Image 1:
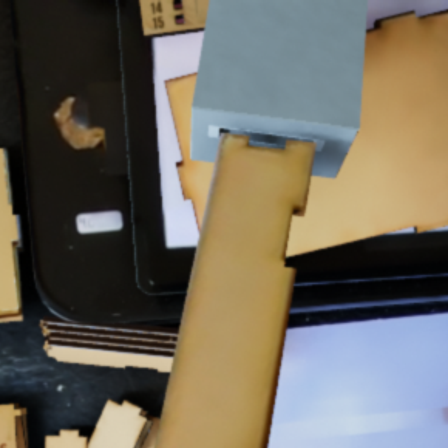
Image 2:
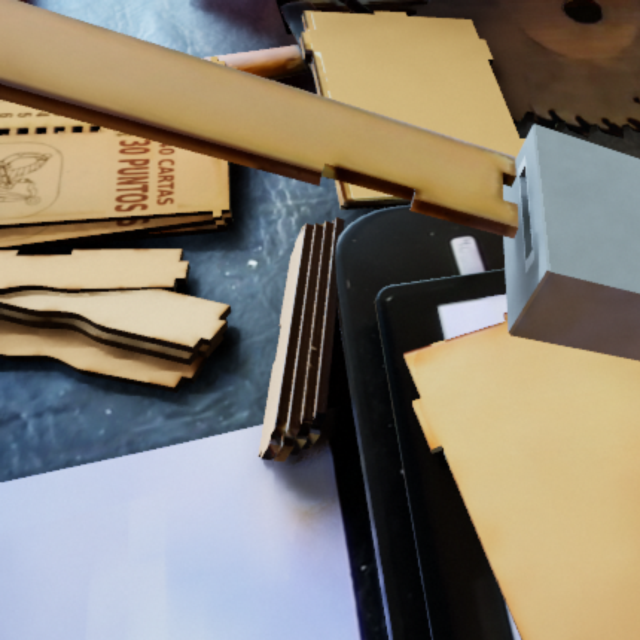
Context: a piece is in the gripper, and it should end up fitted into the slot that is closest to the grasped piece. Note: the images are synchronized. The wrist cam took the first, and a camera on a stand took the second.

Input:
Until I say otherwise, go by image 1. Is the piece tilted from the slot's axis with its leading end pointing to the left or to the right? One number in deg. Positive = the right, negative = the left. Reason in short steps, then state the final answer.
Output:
Leading end at x=267, y=141
50 mm back along its center line: x=235, y=315
If it were straight, that would be at x=247, y=314
The difference has a component of 12.1 px to the left
At about 4.13 px/mm, that's 12.1 / 4.13 = 2.9 mm
Its rear end leans asin(2.9 / 50) = 3° that way, so its leading end points to the right
Answer: 3
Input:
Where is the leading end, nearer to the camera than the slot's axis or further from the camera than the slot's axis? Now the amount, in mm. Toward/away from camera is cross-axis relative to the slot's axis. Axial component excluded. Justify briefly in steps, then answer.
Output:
Image 1: leading end at x=267, y=141, slot at x=265, y=138
Image 2: leading end at x=514, y=195, slot at x=525, y=210
Let g be the gap along the axis, d the offset away from image 1's camera, and s the offset to the right in image 1
s ≈ 0.7 mm
In image 1 it looks 0.6 mm out along the axis: 0.76 g + 0.66 d = 0.6
In image 2 it looks -2.4 mm across the axis (down is positive): 0.82 d + 0.57 s = -2.4
Solving: g = 3.8 mm, d = -3.4 mm
Answer: Nearer, 3.4 mm
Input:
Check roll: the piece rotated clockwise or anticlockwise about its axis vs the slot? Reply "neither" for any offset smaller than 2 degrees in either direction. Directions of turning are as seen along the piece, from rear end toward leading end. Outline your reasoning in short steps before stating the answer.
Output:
Across its leading end, its midline runs from x=221, y=136 to x=315, y=146
Matched to the slot, that would run from x=221, y=132 to x=314, y=149
So it's rolled about 6° anticlockwise
Answer: Anticlockwise
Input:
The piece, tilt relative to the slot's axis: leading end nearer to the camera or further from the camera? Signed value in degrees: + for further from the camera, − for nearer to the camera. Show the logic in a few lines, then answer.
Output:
If it were straight, the piece would be seen about 49° from end-on
It's seen about 51° from end-on
Its rear end leans 51 - 49 = 2° further from the camera, so its leading end points nearer to the camera
Answer: -2
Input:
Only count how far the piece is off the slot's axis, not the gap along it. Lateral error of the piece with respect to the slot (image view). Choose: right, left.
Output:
Right
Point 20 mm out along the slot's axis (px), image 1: x=258, y=201
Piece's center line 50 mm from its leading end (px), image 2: x=252, y=118
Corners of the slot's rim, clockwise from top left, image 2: x=525, y=164, x=532, y=249, x=525, y=261, x=519, y=176
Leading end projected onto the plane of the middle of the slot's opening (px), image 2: x=531, y=200
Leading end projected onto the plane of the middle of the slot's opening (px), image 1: x=269, y=129
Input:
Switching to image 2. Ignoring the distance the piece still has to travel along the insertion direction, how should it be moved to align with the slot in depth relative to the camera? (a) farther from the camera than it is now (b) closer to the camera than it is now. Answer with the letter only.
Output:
a
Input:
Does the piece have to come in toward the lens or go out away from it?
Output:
out
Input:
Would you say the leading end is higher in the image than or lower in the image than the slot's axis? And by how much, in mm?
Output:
Higher, 2.4 mm
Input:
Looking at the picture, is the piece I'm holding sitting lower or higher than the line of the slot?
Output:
higher
